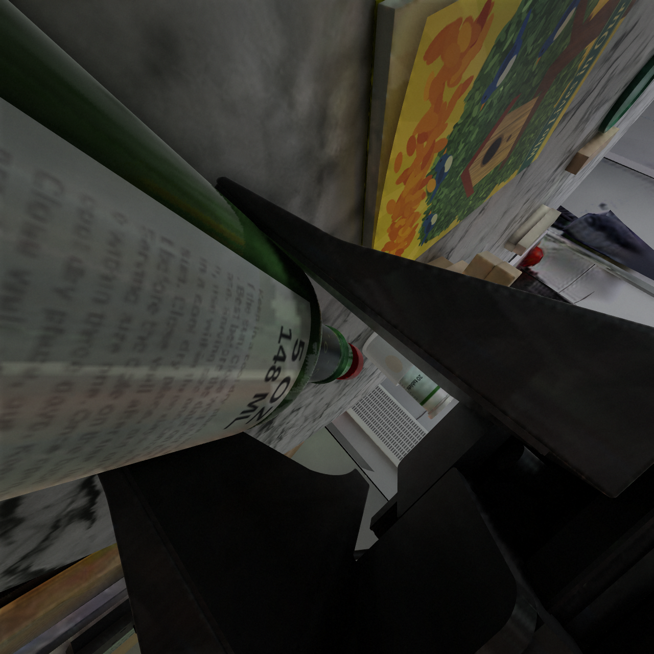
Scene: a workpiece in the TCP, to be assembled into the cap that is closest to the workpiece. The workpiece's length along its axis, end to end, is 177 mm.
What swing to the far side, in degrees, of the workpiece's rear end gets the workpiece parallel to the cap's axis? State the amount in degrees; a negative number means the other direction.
1
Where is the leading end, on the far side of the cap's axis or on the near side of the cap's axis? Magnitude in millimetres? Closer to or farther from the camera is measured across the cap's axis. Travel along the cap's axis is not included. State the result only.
near side, 3.8 mm
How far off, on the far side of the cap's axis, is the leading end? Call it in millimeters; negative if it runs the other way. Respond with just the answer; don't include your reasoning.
-3.8
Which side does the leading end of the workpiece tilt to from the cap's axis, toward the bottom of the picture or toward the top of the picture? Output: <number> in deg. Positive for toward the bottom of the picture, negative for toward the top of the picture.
-1
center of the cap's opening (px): (340, 359)
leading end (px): (331, 356)
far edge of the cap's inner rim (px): (323, 354)
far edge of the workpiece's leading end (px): (312, 350)
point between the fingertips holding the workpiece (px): (162, 279)
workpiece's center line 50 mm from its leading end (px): (288, 346)
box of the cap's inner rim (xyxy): [322, 341, 358, 378]
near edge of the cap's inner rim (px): (357, 365)
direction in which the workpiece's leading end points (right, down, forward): [0.32, 0.17, 0.93]
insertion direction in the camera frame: [0.33, 0.20, 0.92]
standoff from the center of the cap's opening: 27.1 mm
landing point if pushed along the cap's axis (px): (345, 361)
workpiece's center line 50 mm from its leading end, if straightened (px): (287, 342)
